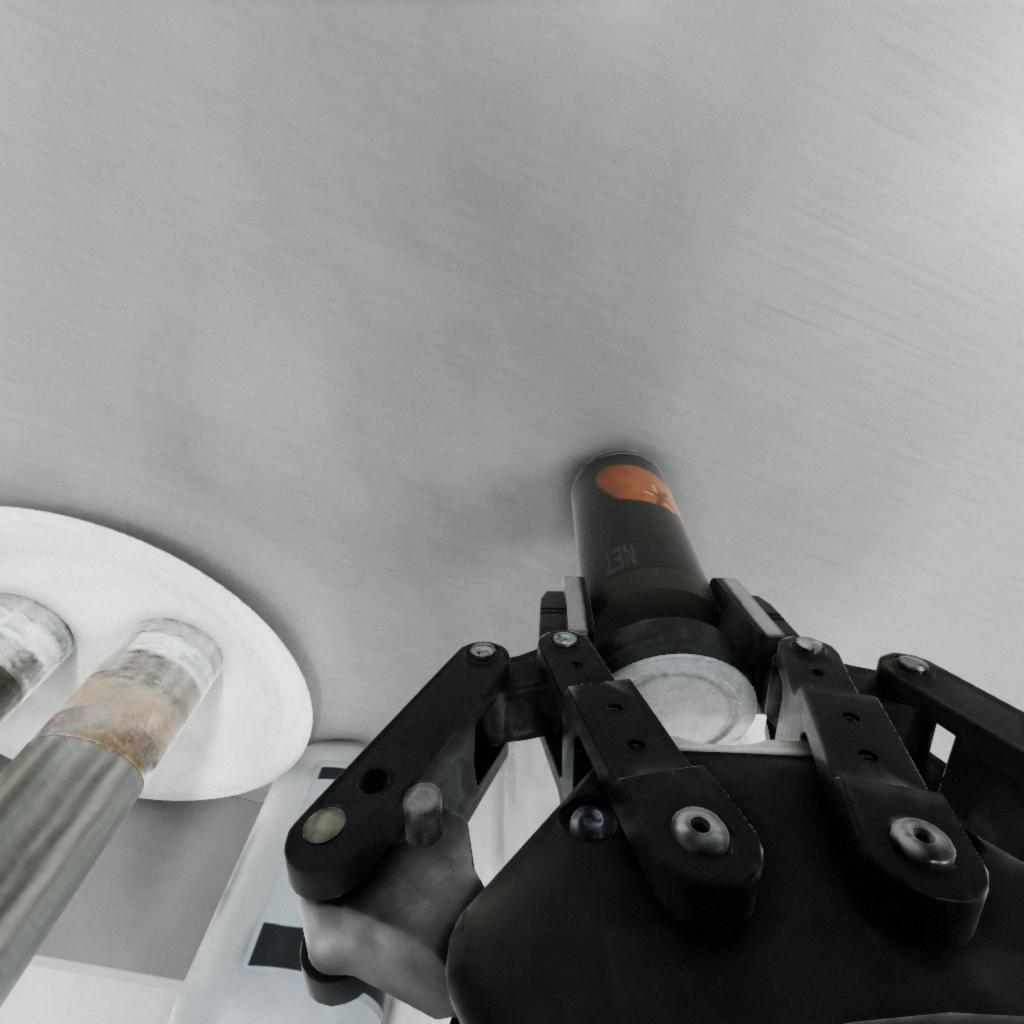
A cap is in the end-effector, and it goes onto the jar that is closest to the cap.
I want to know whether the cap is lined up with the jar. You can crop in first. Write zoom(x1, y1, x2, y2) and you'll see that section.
zoom(470, 490, 760, 780)
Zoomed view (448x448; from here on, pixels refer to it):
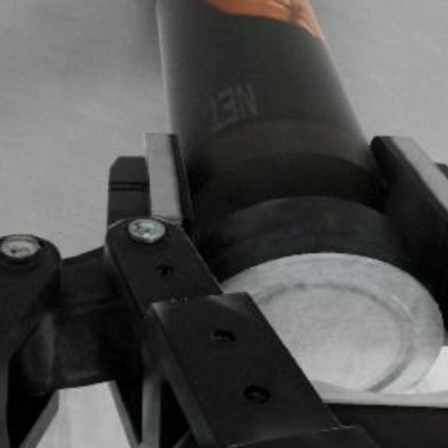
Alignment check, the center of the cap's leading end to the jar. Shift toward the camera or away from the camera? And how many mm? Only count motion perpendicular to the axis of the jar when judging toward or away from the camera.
away, 3.4 mm
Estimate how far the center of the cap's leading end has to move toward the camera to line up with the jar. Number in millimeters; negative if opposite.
-3.4
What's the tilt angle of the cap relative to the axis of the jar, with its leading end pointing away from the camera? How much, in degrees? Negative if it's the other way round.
0
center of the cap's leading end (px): (295, 284)
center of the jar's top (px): (286, 233)
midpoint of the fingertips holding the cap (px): (268, 175)
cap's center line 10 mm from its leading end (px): (308, 332)
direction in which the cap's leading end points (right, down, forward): [0.04, -0.52, 0.85]
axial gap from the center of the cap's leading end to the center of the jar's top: 14.8 mm
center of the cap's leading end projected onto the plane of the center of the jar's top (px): (280, 221)
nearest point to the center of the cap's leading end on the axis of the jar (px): (302, 296)
